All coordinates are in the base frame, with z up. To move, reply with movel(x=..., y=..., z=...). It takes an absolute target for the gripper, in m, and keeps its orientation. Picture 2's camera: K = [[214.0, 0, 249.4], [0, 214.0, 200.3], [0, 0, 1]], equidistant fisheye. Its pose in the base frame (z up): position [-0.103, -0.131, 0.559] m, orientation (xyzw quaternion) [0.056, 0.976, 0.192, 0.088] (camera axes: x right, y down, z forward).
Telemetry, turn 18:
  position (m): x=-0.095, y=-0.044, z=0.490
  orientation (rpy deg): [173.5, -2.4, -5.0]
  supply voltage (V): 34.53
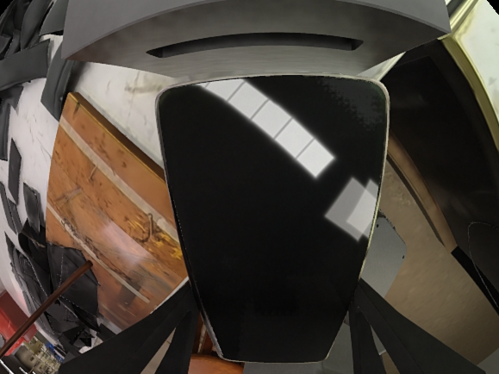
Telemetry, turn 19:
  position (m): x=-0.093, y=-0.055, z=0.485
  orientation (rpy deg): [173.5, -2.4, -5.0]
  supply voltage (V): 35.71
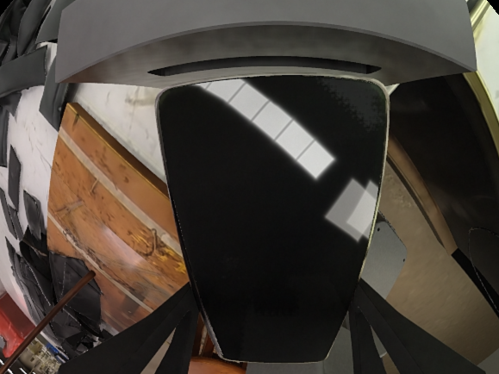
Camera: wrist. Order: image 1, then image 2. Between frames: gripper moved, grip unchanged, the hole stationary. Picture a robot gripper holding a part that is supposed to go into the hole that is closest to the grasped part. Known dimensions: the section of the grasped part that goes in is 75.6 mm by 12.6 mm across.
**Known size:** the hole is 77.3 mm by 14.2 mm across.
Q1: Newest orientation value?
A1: [173.5, -2.4, -5.0]
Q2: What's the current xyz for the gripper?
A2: x=-0.093, y=-0.055, z=0.485
